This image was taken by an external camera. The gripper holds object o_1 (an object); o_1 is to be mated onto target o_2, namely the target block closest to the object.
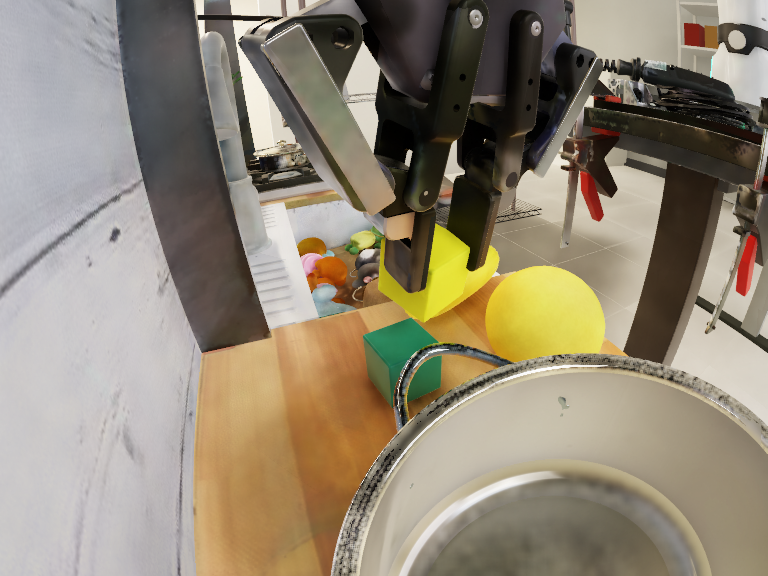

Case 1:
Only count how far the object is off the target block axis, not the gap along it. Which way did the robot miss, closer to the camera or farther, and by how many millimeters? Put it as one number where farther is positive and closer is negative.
+7.6 mm
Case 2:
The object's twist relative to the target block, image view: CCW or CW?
CCW
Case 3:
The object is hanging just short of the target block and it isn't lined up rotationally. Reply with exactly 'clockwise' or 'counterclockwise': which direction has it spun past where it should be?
counterclockwise
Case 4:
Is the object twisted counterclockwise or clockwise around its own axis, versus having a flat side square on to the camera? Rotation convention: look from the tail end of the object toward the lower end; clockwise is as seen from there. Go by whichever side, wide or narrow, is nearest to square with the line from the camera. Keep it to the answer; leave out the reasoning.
Clockwise
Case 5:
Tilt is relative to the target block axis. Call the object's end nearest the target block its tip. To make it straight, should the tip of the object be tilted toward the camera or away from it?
The tip should be tilted 12° toward the camera.
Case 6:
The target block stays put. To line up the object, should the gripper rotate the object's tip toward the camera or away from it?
Rotate the tip 12° toward the camera.
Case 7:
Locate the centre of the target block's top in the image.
(401, 339)
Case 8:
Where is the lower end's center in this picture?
(420, 292)
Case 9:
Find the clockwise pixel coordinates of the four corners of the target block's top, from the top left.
(361, 334), (411, 315), (443, 344), (389, 367)
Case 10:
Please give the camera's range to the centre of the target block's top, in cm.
18.3 cm
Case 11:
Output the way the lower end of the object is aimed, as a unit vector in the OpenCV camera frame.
[-0.06, 0.75, 0.66]
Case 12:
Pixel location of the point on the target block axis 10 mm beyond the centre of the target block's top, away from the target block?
(400, 322)
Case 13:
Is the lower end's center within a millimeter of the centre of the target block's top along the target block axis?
No
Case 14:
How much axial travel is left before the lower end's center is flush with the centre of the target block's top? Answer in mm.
21.8 mm
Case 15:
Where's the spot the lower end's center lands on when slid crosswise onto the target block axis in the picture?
(399, 301)
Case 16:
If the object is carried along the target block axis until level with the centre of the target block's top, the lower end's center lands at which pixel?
(421, 329)
